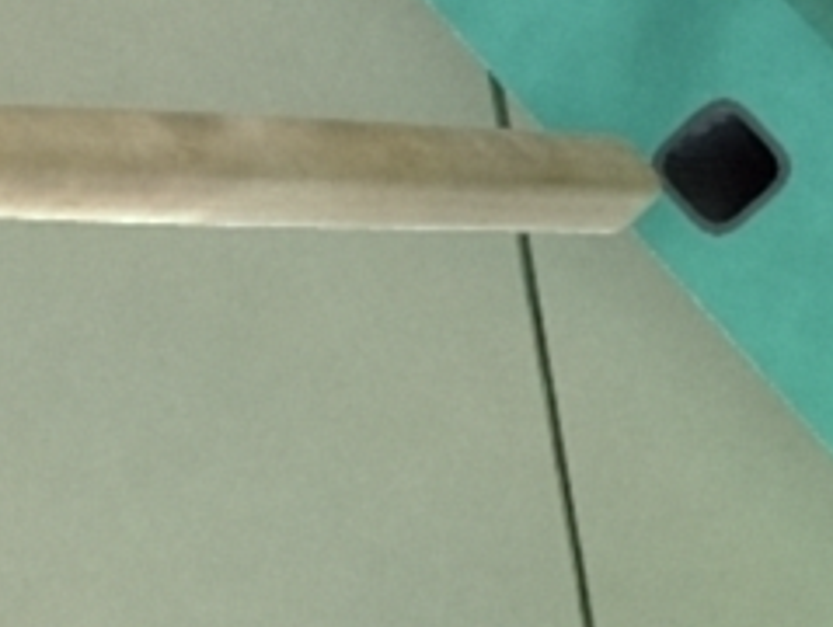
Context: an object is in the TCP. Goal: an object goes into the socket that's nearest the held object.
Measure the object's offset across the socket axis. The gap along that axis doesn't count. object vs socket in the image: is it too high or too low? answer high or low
low
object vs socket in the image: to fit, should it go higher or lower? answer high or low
high
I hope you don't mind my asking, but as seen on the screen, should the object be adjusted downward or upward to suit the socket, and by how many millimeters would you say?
Upward, 2.3 mm
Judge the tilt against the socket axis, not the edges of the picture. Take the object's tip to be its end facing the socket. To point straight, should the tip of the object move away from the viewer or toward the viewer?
away
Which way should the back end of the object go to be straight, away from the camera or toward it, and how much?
Toward the camera, 2.3 degrees.
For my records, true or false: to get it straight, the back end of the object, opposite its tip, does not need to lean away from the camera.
True
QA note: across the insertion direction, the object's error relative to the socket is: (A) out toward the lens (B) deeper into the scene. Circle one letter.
B
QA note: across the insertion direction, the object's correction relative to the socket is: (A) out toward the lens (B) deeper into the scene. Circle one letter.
A
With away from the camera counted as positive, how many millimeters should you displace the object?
-8.4 mm
